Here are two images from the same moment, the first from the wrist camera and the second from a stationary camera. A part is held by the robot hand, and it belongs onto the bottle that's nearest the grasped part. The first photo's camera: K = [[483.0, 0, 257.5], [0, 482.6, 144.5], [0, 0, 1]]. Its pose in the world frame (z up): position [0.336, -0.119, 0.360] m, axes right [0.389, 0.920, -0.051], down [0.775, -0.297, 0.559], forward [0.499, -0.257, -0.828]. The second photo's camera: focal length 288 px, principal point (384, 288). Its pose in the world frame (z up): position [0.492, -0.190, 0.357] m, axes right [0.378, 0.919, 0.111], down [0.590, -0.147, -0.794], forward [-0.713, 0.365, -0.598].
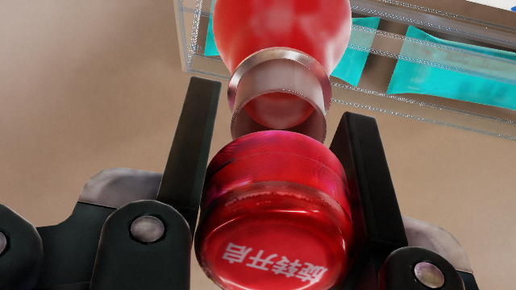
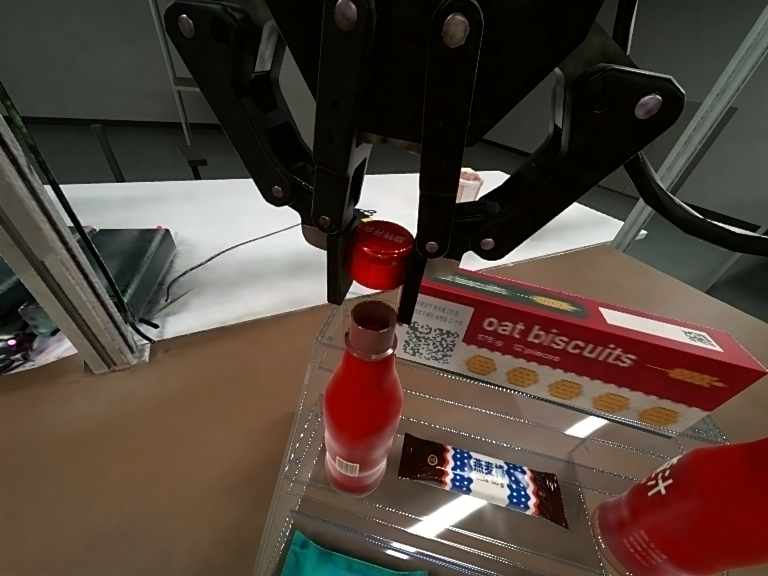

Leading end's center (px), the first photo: (274, 184)
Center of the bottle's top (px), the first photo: (278, 131)
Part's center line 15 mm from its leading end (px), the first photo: (274, 244)
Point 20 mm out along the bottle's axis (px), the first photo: (276, 182)
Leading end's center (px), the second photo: (378, 270)
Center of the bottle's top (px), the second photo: (374, 314)
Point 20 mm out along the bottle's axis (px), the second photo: (378, 282)
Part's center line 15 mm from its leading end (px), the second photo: (382, 242)
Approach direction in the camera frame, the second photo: [-0.11, 0.79, 0.60]
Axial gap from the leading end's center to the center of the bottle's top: 24.7 mm
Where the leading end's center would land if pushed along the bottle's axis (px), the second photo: (373, 310)
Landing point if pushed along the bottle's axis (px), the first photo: (277, 120)

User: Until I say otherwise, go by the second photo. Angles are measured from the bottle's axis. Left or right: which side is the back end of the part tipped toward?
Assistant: Right

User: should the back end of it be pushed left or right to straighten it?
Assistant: left

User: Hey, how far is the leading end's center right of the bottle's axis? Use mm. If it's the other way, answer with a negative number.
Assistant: -0.5

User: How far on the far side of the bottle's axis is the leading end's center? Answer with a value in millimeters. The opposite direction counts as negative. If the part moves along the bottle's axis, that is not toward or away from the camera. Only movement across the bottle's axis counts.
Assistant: +3.1

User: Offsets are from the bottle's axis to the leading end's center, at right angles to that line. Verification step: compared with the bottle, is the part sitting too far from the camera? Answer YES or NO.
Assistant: YES

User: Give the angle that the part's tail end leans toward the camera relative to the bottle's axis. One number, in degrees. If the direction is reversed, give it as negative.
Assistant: +5

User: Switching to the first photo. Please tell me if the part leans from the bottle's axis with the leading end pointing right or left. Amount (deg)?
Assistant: Left, 1°

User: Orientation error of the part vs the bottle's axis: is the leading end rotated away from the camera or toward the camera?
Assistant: Toward
